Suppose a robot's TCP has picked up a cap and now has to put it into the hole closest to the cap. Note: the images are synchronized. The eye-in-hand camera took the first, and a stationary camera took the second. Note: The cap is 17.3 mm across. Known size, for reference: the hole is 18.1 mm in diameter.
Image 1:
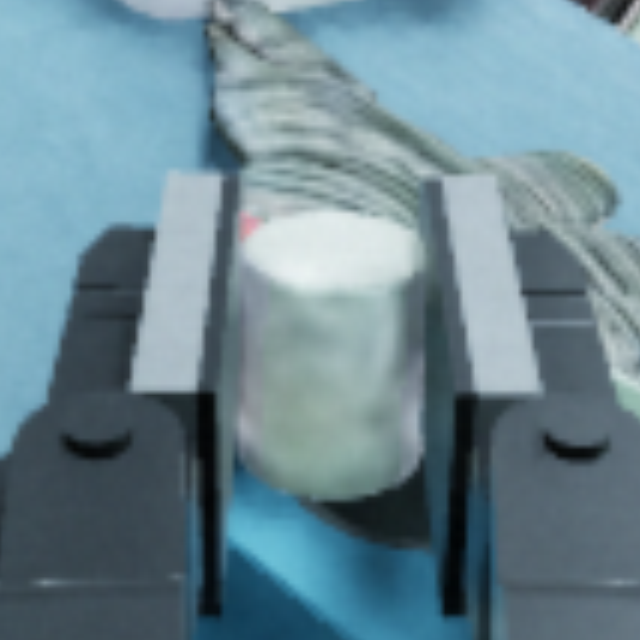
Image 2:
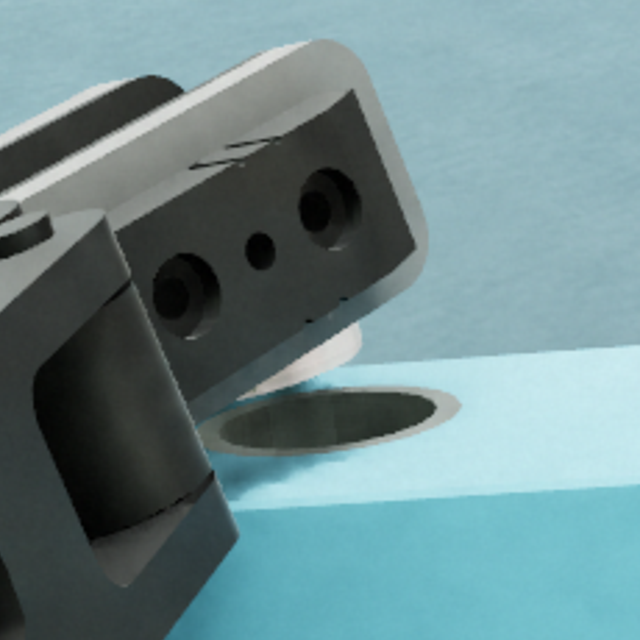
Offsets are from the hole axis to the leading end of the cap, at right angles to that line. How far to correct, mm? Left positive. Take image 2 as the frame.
-4.7 mm

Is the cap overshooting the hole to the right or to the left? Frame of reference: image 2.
left

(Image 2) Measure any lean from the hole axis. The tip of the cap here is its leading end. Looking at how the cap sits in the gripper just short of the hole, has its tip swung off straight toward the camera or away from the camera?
Its tip has swung 3° toward the camera.

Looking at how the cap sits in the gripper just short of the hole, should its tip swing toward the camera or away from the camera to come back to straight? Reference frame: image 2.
Its tip should swing 3° away from the camera.

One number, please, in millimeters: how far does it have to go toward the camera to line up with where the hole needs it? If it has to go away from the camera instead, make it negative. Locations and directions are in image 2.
+5.9 mm

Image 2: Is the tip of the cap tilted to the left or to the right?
The tip is tilted to the right.

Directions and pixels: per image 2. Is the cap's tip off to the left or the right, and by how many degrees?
The right, 9°

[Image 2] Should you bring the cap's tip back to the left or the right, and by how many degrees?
The left, 9°
